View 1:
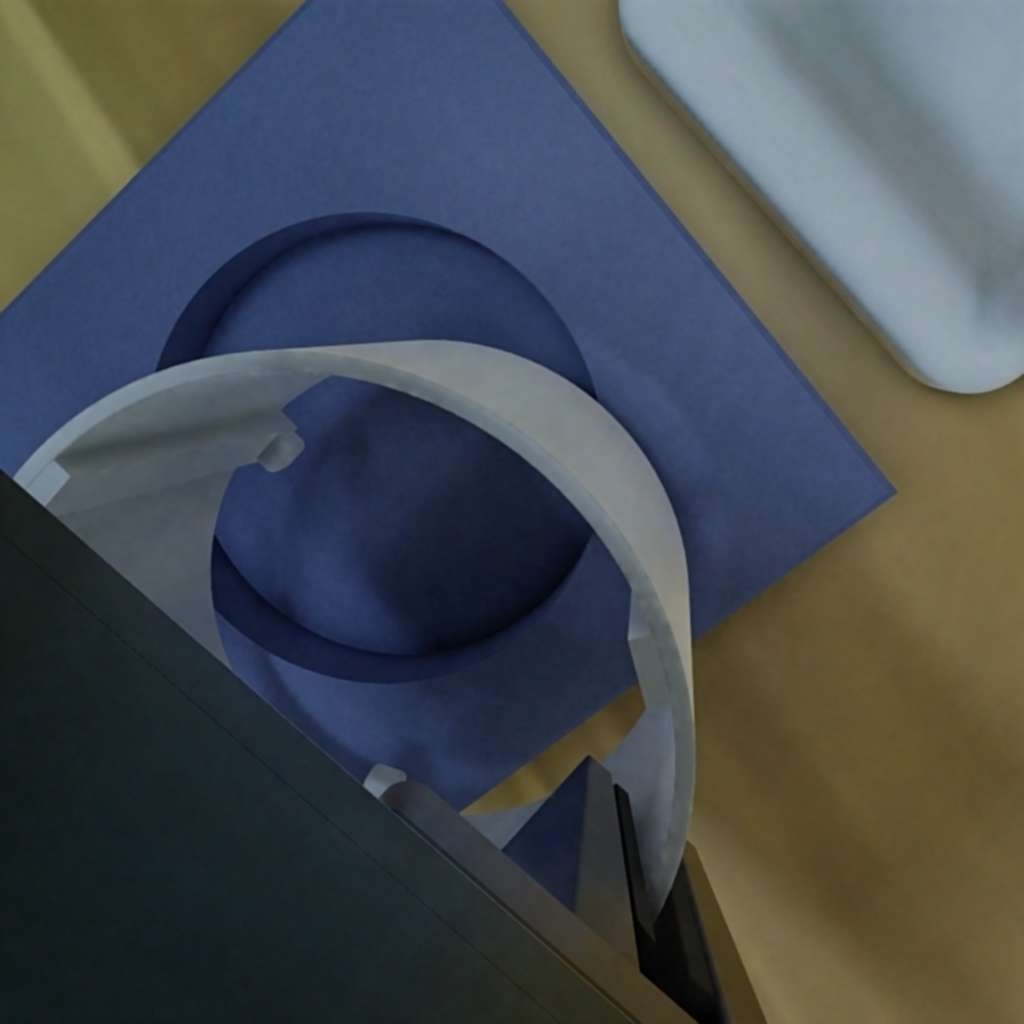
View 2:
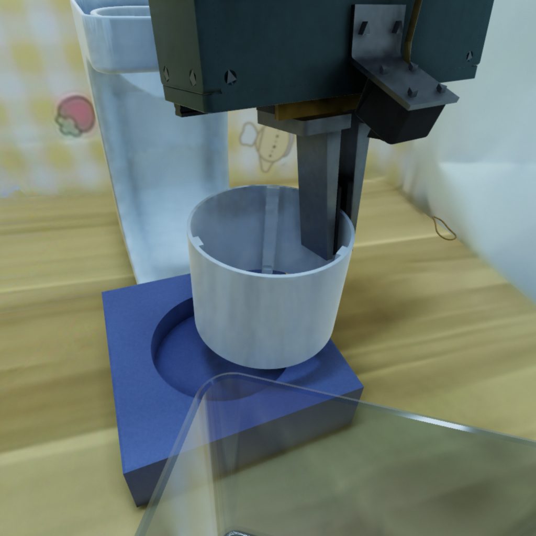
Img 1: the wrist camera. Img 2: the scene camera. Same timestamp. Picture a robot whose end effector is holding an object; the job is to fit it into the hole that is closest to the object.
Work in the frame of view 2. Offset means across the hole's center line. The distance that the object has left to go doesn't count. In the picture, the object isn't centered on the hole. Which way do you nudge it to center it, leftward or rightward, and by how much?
Leftward, 24 mm
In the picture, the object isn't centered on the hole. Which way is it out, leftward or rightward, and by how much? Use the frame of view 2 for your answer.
Rightward, 24 mm
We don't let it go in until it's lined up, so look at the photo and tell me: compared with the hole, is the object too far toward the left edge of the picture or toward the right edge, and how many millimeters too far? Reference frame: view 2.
Toward the right edge, 24 mm
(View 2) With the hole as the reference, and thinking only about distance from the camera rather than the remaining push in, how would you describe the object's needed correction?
Closer to the camera
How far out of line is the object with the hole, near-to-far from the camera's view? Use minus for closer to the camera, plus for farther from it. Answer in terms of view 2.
+8 mm
